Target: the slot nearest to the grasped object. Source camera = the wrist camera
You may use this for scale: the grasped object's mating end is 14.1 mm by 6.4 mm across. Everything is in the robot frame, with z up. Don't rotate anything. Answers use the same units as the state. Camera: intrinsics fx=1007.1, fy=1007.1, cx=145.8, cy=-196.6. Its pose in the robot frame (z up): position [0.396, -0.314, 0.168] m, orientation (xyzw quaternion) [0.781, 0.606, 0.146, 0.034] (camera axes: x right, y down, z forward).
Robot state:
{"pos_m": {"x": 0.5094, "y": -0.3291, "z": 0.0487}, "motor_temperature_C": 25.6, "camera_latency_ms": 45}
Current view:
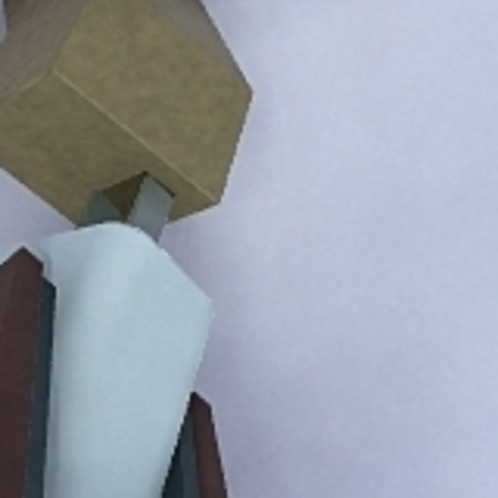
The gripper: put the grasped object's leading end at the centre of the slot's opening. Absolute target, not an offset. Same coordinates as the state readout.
{"x": 0.5108, "y": -0.3286, "z": 0.0469}
